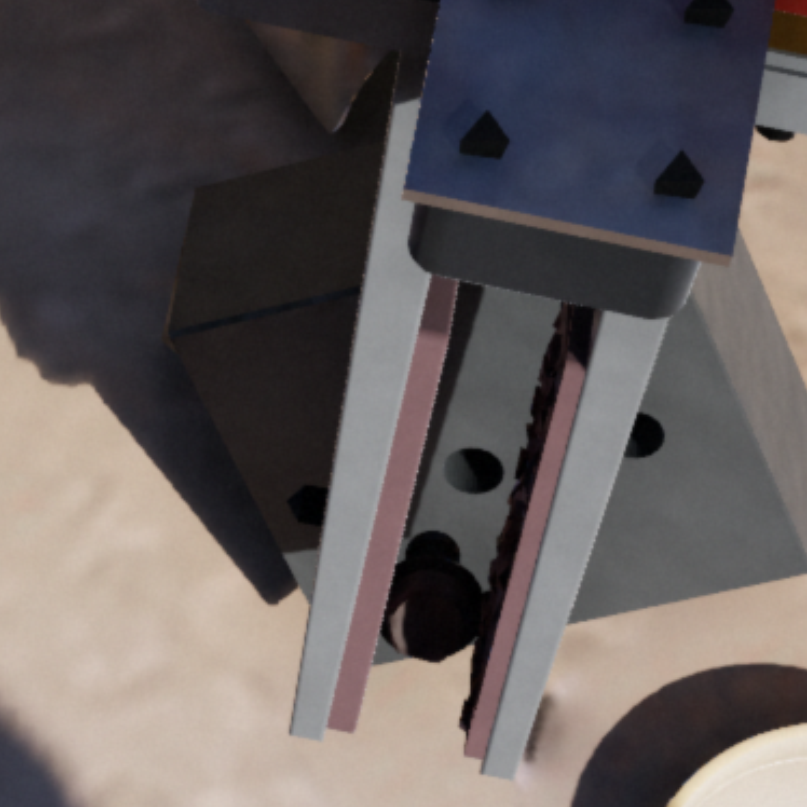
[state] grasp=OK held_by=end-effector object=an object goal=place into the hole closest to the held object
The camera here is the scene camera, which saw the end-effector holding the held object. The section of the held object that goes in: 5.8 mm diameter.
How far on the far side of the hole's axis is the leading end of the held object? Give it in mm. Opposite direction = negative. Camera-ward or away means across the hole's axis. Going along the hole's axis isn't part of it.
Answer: 3

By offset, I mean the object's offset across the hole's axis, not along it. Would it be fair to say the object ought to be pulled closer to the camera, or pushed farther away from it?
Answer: pulled

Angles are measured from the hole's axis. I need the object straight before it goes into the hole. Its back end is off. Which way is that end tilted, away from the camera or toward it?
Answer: Toward the camera.

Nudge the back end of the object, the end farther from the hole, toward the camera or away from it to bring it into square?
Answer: Away from it

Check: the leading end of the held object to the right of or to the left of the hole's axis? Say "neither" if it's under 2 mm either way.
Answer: Left

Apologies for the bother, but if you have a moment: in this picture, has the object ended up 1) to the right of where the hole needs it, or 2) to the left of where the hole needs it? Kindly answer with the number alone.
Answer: 2

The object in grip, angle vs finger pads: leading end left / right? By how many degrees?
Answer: Left, 0.9 degrees
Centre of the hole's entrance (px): (473, 470)
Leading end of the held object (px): (433, 553)
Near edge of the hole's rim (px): (476, 448)
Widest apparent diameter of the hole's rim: 61 px
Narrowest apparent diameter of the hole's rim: 45 px
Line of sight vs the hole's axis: 42.0 degrees
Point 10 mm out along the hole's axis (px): (465, 534)
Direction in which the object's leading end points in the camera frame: [0.06, -0.42, 0.90]

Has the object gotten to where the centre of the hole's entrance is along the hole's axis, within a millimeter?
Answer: No
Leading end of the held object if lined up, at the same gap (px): (465, 535)
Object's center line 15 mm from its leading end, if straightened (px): (420, 652)
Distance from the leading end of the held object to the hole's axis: 4 mm
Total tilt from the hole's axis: 18.6 degrees
